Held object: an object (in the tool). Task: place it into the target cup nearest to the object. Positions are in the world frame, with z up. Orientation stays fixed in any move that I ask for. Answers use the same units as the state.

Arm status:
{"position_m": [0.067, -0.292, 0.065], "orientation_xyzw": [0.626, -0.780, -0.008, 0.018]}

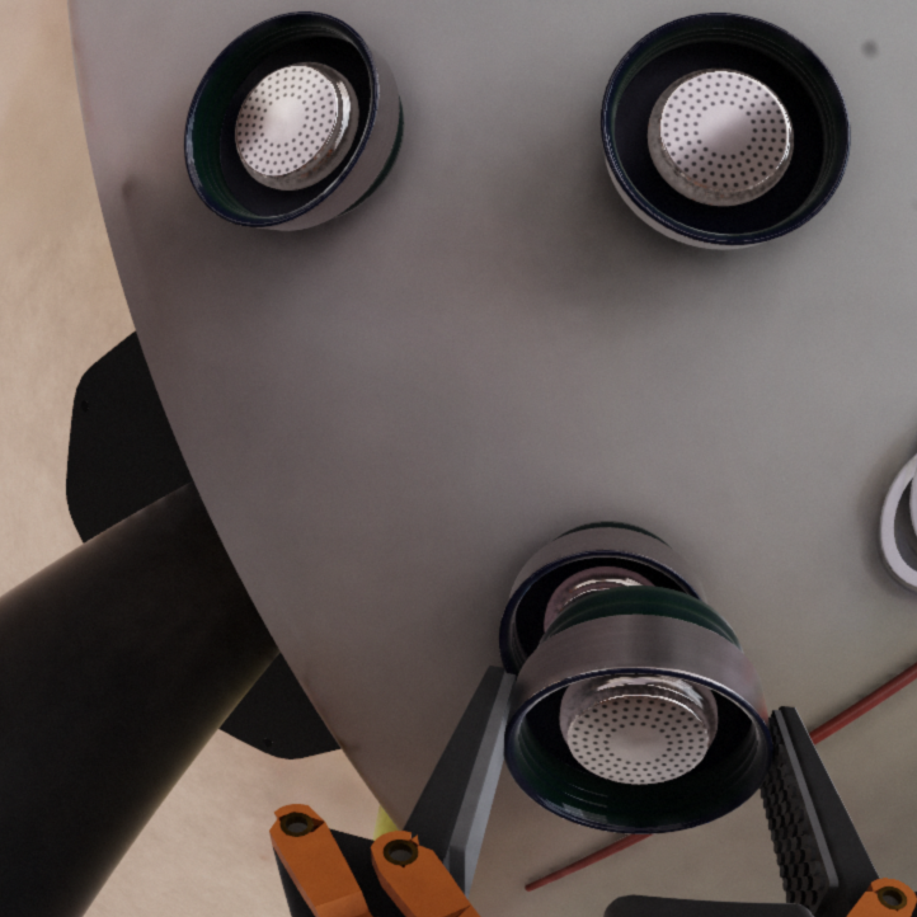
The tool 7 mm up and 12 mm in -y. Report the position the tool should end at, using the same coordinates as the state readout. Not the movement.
[0.067, -0.304, 0.072]
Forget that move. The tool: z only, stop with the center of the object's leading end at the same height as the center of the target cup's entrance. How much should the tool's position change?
[0.000, 0.000, -0.014]
